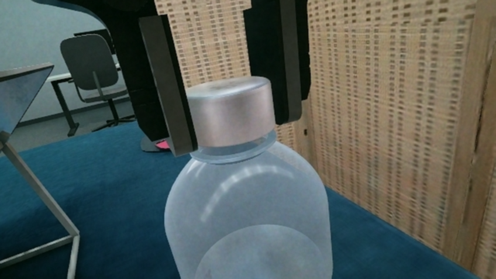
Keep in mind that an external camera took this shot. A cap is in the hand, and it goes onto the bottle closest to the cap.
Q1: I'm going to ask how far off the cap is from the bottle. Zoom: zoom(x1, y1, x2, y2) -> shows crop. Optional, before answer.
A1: zoom(150, 30, 340, 220)
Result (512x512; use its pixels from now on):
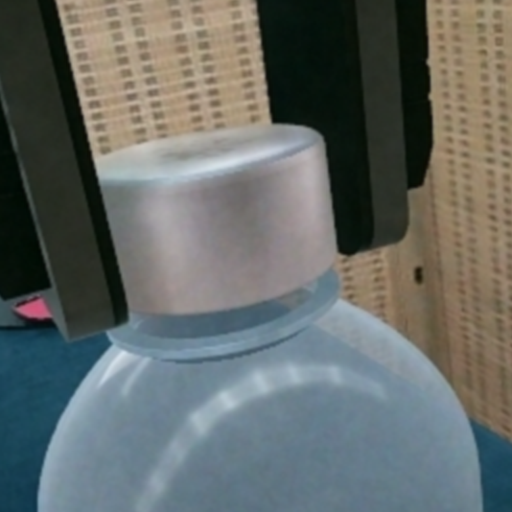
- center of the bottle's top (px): (221, 295)
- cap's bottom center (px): (218, 267)
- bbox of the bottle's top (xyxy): [103, 254, 340, 349]
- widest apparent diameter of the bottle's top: 241 px
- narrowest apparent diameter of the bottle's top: 86 px
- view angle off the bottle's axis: 69 degrees
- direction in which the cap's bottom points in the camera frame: [0.15, 0.92, 0.36]
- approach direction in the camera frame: [0.17, 0.92, 0.36]
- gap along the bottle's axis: 5 mm
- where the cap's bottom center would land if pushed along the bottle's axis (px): (225, 300)
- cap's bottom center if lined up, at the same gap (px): (215, 262)
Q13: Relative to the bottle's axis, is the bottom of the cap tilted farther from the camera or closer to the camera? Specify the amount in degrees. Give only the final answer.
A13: 0 degrees
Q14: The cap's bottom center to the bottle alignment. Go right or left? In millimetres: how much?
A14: 0 mm
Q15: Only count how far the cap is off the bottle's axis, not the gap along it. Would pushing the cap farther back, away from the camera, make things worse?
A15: No
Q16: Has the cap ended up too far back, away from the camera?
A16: No
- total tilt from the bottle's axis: 1 degree
